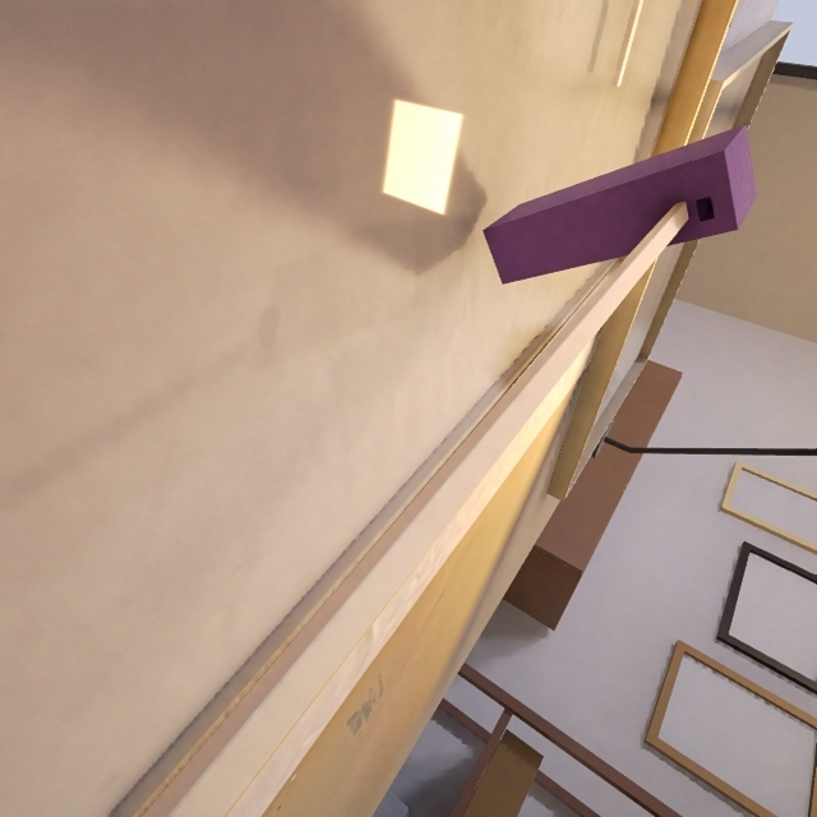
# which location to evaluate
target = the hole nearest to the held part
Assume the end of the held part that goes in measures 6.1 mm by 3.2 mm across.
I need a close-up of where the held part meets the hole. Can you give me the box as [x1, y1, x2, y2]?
[620, 170, 750, 300]
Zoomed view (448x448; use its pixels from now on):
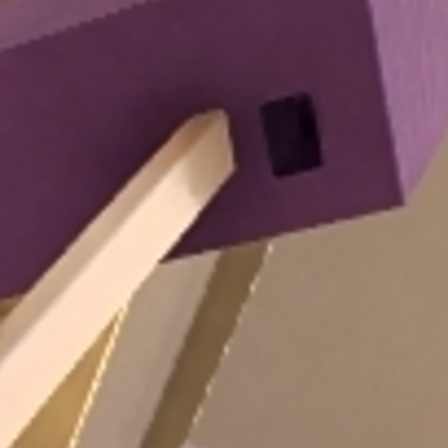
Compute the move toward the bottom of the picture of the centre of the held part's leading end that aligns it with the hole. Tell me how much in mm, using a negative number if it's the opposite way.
-2
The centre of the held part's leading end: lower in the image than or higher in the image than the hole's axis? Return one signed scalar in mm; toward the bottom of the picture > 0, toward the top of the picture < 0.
2
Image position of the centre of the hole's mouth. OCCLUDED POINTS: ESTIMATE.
(291, 135)
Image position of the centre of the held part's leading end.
(211, 144)
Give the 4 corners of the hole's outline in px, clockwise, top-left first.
(258, 104), (310, 90), (324, 166), (273, 179)
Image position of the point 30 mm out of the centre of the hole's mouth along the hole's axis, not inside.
(207, 252)
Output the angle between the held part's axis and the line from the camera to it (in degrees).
20°
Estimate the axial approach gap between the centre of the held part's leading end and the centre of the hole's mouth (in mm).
1 mm
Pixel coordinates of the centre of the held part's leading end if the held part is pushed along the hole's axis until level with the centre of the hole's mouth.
(215, 139)
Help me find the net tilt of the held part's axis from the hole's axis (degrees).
1°
